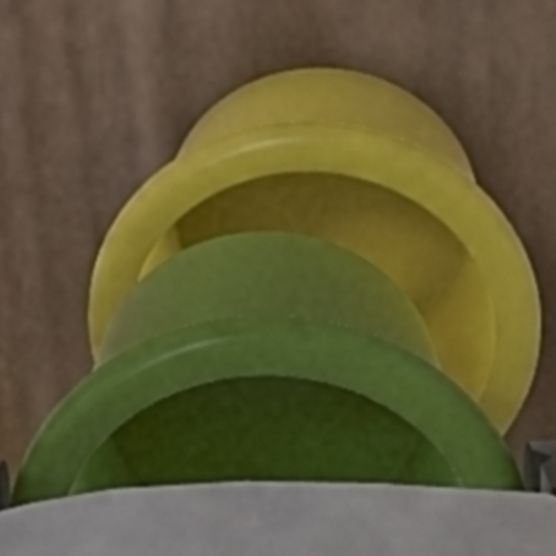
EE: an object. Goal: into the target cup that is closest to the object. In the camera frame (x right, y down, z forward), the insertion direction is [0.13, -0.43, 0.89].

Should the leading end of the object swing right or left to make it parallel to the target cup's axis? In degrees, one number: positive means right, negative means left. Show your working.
Leading end at (266, 386)
10 mm back along its center line: (266, 429)
If it were straight, that would be at (260, 433)
The difference has a component of 5.6 px right
At about 9.15 px/mm, that's 5.6 / 9.15 = 0.6 mm
Its back end leans asin(0.6 / 10) = 3° that way, so its leading end points left
=> 3
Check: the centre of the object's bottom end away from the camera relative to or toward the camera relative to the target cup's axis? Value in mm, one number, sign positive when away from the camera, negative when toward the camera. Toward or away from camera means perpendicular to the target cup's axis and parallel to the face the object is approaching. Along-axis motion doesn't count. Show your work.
Leading end at (266, 386), target cup at (310, 338)
Gap along the axis ≈ 15.2 mm
Pushed straight in, it lands at (274, 320)
Its miss has a component of 13.8 px toward the camera
Scale that way ≈ 7.13 px/mm
Offset = 13.8 / 7.13 = 1.9 mm
=> -1.9
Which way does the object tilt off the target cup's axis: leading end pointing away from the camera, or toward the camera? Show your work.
Leading end at (266, 386)
10 mm back along its center line: (266, 429)
If it were straight, that would be at (260, 433)
The difference has a component of 4.8 px toward the camera
At about 7.69 px/mm, that's 4.8 / 7.69 = 0.6 mm
Its back end leans asin(0.6 / 10) = 3° that way, so its leading end points away from the camera
=> away
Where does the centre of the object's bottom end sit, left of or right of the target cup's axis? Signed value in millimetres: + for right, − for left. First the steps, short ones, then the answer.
Leading end at (266, 386), target cup at (310, 338)
Gap along the axis ≈ 15.2 mm
Pushed straight in, it lands at (274, 320)
Its miss has a component of 38.0 px left
Scale that way ≈ 8.25 px/mm
Offset = 38.0 / 8.25 = 4.6 mm
=> -4.6
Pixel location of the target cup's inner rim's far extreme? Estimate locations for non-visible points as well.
(294, 490)
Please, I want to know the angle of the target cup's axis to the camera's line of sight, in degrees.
30°
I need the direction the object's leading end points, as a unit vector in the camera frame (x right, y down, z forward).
[0.06, -0.38, 0.92]
